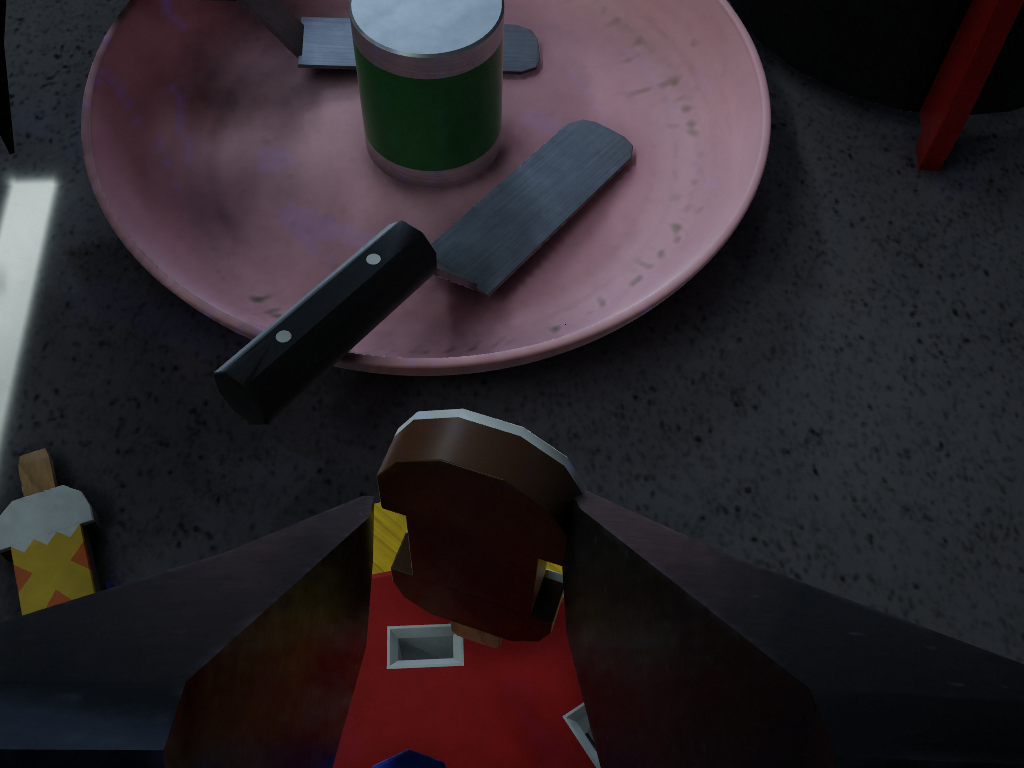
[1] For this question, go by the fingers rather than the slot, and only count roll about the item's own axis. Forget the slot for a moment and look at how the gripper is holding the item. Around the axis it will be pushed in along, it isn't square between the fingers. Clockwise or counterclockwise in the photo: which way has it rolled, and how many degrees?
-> clockwise, 19 degrees

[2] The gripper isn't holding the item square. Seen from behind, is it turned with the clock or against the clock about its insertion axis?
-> It's turned with the clock.

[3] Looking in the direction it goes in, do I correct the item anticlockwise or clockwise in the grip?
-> anticlockwise

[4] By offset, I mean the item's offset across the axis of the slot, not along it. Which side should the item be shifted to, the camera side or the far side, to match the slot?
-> The far side, 2.6 mm.

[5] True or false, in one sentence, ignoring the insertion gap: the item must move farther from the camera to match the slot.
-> True, it must move farther from the camera.

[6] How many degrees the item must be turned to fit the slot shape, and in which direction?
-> 21° counterclockwise

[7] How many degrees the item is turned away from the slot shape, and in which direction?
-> 21° clockwise

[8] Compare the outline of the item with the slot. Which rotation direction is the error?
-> Clockwise

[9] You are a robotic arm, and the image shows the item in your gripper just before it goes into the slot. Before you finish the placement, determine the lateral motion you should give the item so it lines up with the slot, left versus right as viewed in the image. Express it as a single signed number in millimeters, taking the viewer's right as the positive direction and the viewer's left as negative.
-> -9.5 mm
